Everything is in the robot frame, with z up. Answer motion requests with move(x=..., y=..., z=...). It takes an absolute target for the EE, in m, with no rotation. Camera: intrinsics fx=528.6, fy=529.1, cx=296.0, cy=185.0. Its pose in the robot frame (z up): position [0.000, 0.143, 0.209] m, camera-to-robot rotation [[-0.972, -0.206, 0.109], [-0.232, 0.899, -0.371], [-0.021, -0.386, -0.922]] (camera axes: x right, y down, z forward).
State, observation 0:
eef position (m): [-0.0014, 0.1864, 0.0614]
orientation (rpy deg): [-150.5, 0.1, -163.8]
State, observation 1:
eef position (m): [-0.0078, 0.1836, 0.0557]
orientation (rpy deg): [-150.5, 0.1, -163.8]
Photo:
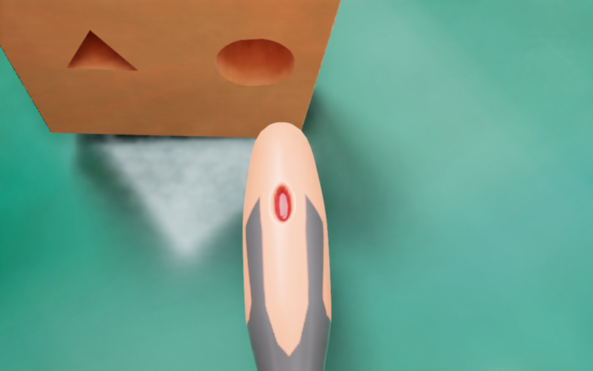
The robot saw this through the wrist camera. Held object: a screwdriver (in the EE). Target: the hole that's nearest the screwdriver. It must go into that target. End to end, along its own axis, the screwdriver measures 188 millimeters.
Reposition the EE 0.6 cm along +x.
move(x=-0.0018, y=0.1836, z=0.0557)

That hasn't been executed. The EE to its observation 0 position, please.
move(x=-0.0014, y=0.1864, z=0.0614)

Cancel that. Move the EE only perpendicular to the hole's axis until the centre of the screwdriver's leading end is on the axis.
move(x=-0.0002, y=0.1858, z=0.0502)
